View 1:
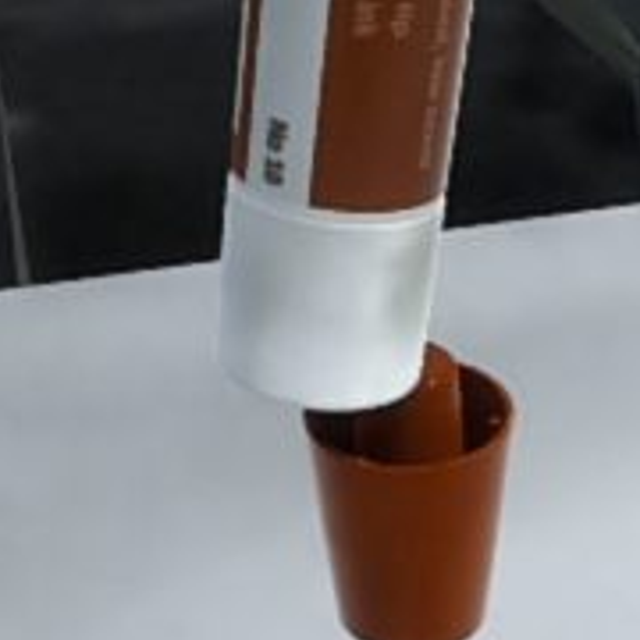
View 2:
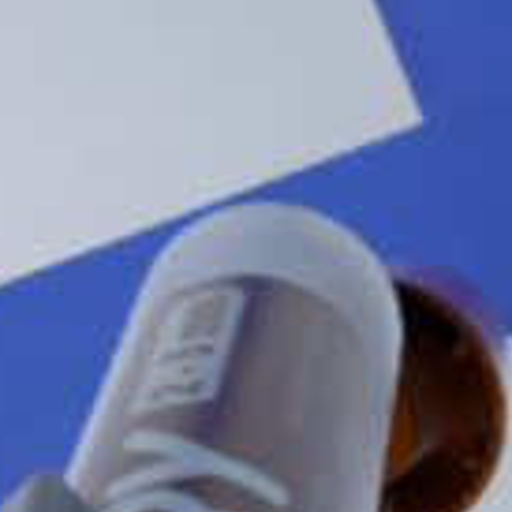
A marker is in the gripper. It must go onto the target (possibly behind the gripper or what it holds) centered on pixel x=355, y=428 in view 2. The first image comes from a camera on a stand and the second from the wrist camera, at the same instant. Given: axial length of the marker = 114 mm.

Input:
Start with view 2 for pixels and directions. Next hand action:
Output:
Tilt the marker's tail end 6° left and 7° toward the top of the picture, pivoting on its leading end. Move the marker 5.4 mm right and 7.0 mm toward the bottom of the picture. Then push it straight on.
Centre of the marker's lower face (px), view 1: (317, 362)
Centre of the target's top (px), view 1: (407, 359)
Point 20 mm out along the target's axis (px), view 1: (403, 152)
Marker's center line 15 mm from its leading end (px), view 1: (335, 199)
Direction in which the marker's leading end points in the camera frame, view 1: [-0.10, 0.89, 0.43]
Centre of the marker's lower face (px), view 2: (268, 329)
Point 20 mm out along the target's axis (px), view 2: (304, 491)
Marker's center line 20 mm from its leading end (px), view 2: (243, 425)
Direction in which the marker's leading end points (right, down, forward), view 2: [0.10, -0.22, 0.97]
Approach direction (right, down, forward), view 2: [0.21, -0.09, 0.97]
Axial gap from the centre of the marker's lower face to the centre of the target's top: 2.6 mm
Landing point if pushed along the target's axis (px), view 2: (275, 323)
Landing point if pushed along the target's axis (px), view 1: (318, 387)

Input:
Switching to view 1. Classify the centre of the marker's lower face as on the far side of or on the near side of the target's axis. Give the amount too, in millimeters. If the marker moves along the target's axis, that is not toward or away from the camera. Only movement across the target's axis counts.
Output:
Near side, 4.1 mm

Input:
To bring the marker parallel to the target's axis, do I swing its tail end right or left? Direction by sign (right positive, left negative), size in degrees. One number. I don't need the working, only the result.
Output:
-8

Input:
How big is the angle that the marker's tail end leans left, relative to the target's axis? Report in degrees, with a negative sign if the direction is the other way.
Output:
-8
